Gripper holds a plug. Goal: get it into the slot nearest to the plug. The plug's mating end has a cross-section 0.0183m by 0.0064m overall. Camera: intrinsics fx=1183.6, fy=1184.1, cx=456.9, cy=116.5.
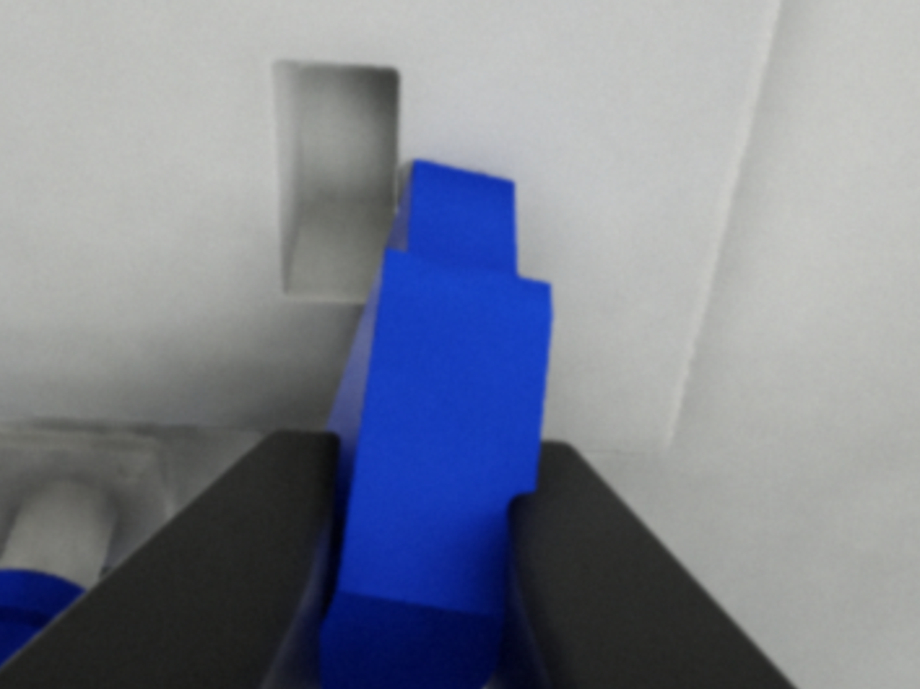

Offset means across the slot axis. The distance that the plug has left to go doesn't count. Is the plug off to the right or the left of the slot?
It's off to the right.

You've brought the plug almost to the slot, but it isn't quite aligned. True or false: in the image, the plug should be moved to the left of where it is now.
True

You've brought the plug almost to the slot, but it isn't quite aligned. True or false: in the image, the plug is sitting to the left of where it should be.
False

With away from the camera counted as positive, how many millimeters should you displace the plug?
-5.4 mm

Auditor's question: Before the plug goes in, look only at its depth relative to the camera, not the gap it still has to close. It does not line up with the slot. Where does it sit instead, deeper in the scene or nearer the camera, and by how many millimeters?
Deeper in the scene, 5.4 mm

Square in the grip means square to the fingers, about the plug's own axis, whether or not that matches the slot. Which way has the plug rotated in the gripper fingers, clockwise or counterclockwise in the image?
Clockwise

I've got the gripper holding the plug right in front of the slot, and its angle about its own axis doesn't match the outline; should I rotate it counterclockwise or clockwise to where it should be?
Rotate it 12.6° counterclockwise.

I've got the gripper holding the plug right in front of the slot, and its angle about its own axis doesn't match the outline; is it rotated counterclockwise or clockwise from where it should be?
It's rotated 12.6° clockwise from where it should be.

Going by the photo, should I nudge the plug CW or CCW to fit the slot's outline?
Nudge it 12.6° CCW.
